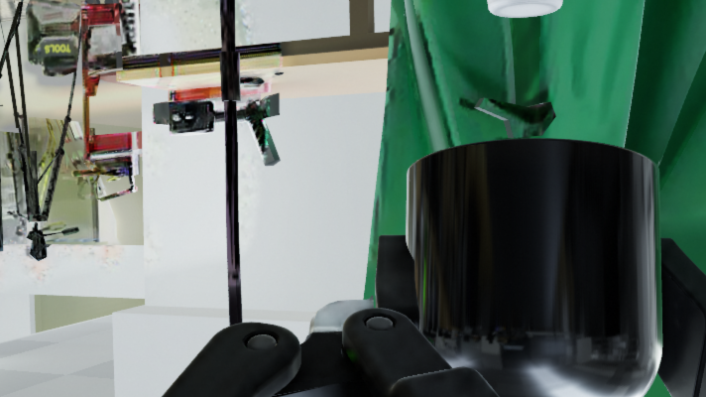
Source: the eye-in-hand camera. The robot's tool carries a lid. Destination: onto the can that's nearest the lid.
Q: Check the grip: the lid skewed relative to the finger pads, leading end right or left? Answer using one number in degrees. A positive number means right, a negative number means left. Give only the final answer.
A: 2

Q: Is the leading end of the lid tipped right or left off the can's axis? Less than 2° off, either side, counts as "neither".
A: neither

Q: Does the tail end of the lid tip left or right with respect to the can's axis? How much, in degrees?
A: Left, 1°

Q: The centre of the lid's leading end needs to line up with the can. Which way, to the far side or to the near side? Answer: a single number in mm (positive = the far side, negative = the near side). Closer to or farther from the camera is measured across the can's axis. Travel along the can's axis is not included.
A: -2.8

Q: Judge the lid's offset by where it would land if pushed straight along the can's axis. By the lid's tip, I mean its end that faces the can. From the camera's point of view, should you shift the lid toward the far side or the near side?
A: The near side

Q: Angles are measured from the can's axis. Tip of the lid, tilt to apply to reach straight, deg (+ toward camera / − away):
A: 15°

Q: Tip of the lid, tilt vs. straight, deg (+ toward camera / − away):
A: -15°
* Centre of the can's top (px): (525, 10)
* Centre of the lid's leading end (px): (529, 176)
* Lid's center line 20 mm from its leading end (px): (528, 267)
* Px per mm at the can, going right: 4.8
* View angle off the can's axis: 77°
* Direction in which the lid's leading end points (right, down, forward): [0.05, -0.97, 0.22]
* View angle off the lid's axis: 74°
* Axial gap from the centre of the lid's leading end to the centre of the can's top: 35.5 mm
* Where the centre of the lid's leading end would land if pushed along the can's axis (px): (526, 13)
